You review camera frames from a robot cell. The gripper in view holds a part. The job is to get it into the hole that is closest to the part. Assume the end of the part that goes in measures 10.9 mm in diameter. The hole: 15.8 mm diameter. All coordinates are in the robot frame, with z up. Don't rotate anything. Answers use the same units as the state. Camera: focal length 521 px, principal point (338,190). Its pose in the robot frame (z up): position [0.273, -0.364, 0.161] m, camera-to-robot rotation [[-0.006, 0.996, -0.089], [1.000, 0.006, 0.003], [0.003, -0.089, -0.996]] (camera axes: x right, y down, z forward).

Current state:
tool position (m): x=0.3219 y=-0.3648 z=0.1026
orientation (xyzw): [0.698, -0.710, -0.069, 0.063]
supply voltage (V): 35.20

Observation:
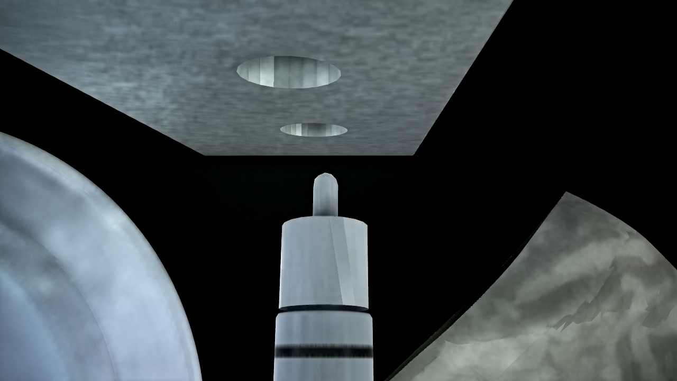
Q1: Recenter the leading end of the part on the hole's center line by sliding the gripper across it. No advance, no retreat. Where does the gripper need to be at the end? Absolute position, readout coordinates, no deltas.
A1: x=0.3219 y=-0.3707 z=0.0934
